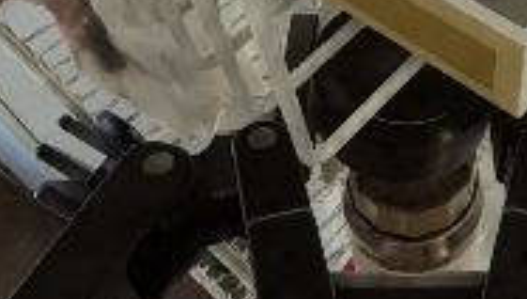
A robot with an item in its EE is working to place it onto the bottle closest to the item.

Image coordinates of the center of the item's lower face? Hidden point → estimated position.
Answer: (402, 105)

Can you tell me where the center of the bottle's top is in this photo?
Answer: (411, 153)

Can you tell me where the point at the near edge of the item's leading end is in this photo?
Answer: (407, 184)

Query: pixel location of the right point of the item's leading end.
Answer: (488, 101)

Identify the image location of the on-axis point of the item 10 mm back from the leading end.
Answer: (403, 82)

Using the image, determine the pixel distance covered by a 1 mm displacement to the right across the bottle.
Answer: 3.4

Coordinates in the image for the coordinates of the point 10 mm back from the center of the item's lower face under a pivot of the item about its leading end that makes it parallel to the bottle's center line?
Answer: (400, 82)

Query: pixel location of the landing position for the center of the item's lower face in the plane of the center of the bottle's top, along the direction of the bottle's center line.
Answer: (407, 168)

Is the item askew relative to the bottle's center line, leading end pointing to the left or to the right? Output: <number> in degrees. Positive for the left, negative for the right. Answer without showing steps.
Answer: 4

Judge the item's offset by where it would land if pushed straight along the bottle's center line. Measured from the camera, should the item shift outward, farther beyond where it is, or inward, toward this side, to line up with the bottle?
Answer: Outward

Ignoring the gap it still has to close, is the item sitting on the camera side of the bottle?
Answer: Yes
